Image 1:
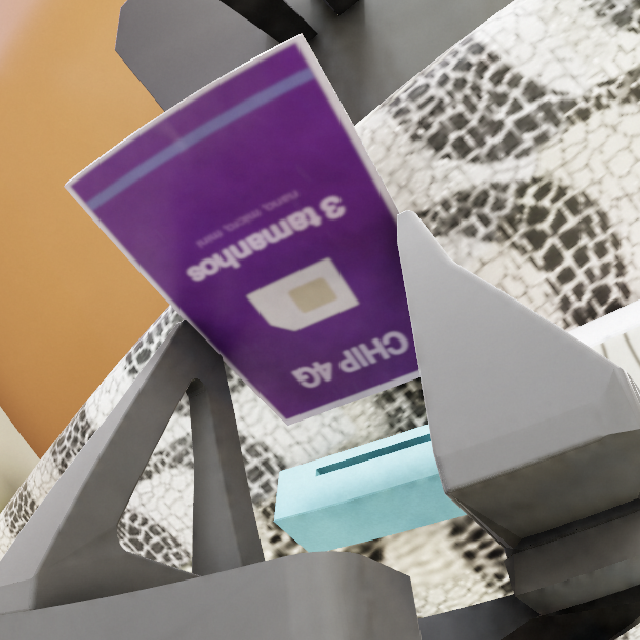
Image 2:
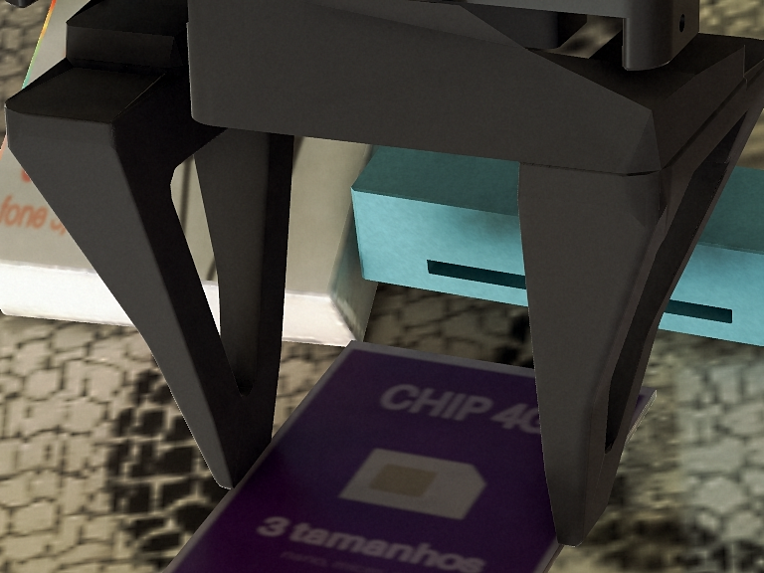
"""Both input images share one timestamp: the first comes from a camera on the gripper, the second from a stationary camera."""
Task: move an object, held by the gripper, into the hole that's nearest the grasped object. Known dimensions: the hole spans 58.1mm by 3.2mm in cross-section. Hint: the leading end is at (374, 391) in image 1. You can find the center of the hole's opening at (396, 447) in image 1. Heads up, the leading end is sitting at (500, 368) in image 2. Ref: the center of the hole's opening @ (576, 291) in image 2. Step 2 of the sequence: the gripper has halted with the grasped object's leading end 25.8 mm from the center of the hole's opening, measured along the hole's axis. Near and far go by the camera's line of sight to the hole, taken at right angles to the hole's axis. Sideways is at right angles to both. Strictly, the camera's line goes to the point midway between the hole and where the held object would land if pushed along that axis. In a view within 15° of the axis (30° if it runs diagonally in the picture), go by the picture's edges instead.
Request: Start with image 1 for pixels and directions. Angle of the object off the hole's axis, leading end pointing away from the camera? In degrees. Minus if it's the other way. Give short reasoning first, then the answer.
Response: If it were straight, the object would be seen about 51° from end-on
It's seen about 45° from end-on
Its rear end leans 51 - 45 = 6° towards the camera, so its leading end points away from the camera
=> 6
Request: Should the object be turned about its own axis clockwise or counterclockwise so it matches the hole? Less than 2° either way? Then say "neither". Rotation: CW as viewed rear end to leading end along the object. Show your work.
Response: Across its leading end, its midline runs from (287, 423) to (470, 355)
Matched to the hole, that would run from (288, 421) to (471, 357)
So it's rolled about 1° counterclockwise
=> neither
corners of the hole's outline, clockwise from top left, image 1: (315, 468), (483, 415), (485, 423), (315, 476)
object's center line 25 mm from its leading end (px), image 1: (332, 333)
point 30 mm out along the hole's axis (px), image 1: (352, 384)
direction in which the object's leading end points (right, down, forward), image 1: [0.41, 0.58, 0.71]
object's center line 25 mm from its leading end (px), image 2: (446, 443)
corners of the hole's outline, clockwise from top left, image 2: (427, 259), (732, 309), (732, 323), (428, 273)
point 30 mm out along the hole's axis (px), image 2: (518, 390)
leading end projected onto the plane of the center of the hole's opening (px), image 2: (551, 283)
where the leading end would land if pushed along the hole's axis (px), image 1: (410, 445)
